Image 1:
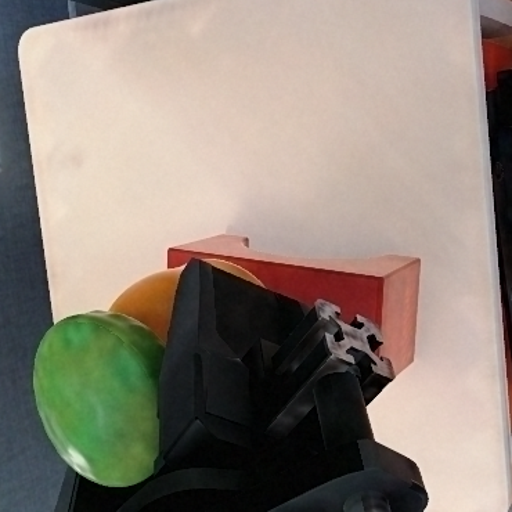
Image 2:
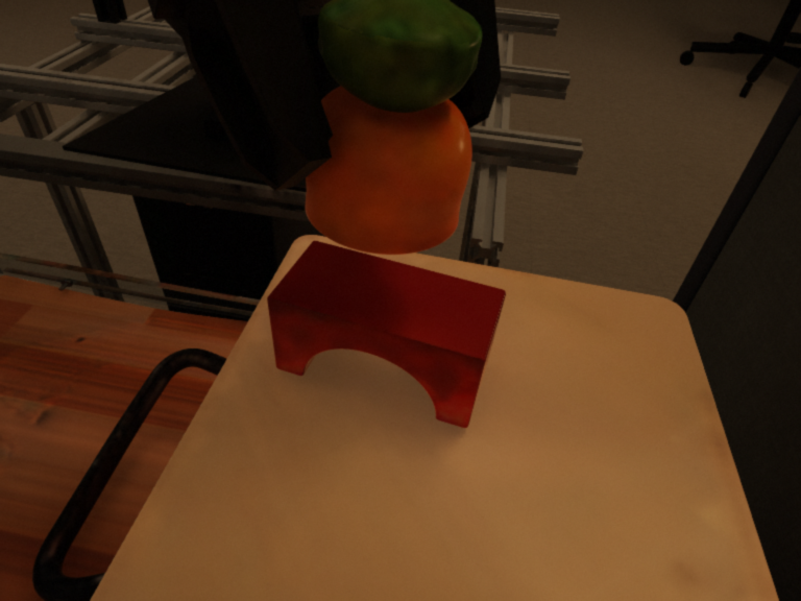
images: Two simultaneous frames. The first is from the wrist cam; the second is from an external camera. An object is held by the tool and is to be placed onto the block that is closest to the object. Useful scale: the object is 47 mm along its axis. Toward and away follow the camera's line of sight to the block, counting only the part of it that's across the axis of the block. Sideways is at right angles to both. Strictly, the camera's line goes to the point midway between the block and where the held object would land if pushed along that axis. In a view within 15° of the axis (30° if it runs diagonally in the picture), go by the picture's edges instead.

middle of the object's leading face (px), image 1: (219, 338)
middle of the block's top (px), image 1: (263, 316)
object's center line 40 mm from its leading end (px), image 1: (103, 398)
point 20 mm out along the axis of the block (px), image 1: (223, 335)
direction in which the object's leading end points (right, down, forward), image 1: [0.58, -0.17, 0.79]
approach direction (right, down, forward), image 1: [0.55, -0.13, 0.82]
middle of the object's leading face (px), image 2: (382, 211)
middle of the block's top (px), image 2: (389, 292)
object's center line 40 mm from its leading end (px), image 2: (399, 32)
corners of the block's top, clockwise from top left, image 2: (312, 238), (507, 289), (486, 361), (264, 296)
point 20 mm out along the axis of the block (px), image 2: (393, 233)
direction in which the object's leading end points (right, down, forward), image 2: [-0.11, 0.75, 0.65]
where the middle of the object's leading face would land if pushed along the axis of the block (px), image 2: (379, 293)
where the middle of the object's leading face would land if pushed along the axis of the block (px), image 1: (272, 313)
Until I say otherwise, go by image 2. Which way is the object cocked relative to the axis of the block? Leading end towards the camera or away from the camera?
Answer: towards
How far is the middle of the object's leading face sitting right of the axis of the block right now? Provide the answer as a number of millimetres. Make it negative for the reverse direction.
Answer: -2.9
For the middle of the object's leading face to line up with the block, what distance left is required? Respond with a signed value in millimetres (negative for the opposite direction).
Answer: -2.9
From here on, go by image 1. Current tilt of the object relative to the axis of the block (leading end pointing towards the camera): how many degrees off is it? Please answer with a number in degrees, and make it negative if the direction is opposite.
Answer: 3
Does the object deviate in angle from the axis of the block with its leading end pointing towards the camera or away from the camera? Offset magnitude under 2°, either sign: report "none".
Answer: towards
